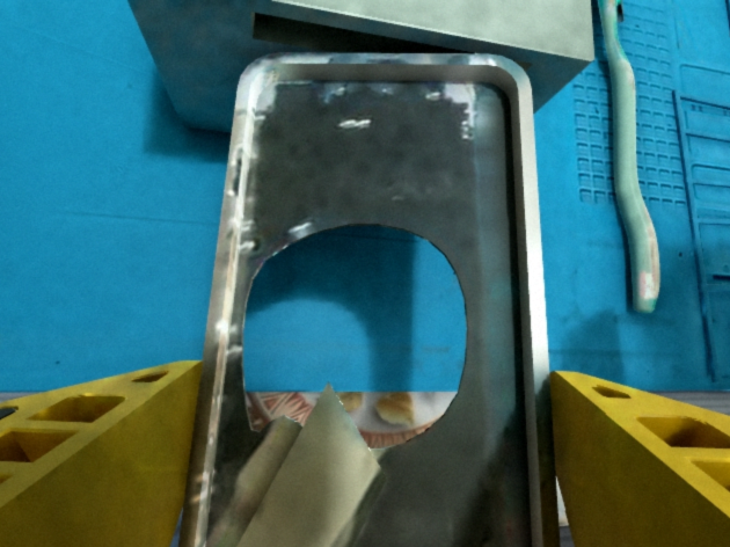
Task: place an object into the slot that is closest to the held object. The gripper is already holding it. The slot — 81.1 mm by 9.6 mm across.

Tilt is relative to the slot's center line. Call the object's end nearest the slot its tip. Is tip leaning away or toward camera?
away

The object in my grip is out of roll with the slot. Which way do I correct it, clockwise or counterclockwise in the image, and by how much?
Clockwise, by 14°.

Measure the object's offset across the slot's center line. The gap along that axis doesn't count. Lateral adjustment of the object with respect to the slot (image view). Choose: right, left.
Right

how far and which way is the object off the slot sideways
3.7 mm left

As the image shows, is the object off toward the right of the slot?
No
